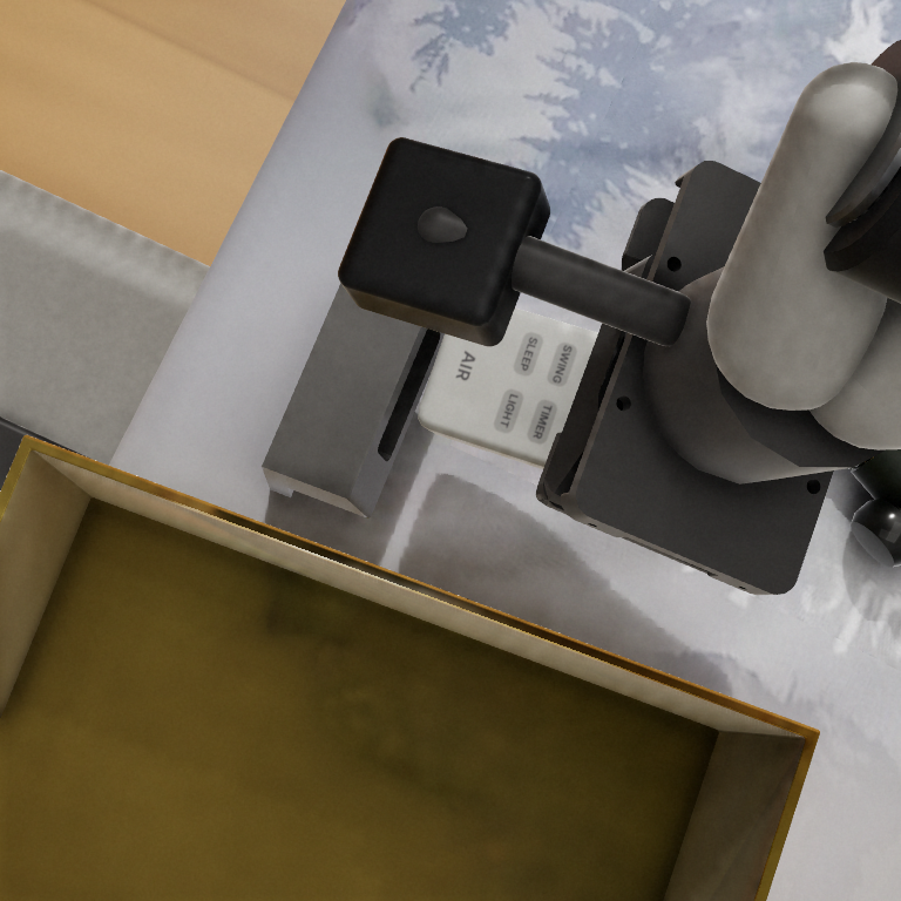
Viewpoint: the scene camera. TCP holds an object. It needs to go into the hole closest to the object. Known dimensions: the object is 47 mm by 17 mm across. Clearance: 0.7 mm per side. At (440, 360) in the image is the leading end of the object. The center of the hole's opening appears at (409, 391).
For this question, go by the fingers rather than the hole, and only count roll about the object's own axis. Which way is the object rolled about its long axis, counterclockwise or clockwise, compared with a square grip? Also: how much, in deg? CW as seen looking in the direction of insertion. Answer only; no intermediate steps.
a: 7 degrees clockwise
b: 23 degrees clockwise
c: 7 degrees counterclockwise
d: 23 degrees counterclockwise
c
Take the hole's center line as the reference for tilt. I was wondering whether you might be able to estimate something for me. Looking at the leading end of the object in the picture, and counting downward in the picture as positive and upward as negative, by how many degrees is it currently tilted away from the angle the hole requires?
+2°
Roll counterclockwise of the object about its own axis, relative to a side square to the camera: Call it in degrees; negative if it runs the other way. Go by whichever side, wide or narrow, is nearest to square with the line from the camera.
-7
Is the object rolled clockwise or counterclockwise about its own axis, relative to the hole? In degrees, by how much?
Counterclockwise, 6 degrees
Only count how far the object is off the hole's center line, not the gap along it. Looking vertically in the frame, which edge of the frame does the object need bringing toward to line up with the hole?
The bottom edge
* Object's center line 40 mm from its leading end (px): (552, 396)
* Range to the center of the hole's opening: 54.0 cm
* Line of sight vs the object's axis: 74 degrees
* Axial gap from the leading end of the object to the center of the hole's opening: 6.4 mm
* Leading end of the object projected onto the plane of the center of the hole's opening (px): (422, 354)
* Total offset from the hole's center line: 13.0 mm
